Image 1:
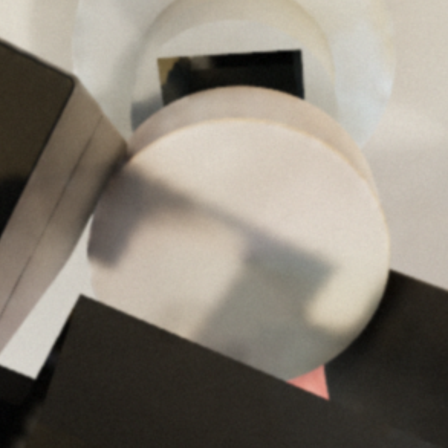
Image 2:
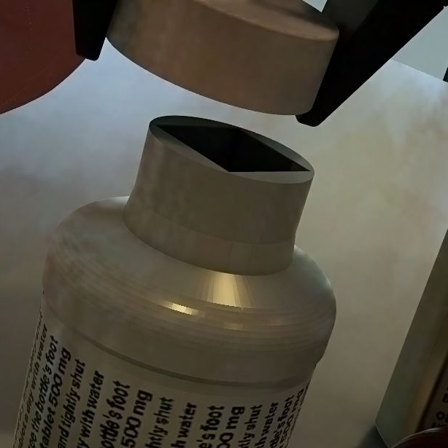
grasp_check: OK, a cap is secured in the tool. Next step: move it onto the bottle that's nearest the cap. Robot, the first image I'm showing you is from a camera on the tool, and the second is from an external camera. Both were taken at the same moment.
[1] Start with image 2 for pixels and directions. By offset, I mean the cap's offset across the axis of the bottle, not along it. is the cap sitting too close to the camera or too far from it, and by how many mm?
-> too far from the camera, 7 mm
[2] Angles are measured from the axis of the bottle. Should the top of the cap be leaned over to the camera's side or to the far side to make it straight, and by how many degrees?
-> To the far side, 3 degrees.
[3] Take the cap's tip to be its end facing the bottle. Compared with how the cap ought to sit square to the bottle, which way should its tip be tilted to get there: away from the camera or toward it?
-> Toward it
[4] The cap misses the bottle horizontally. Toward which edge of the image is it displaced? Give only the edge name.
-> left
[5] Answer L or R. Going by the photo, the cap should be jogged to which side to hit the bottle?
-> R
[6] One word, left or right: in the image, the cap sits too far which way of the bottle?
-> left
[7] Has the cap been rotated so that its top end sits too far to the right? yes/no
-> yes
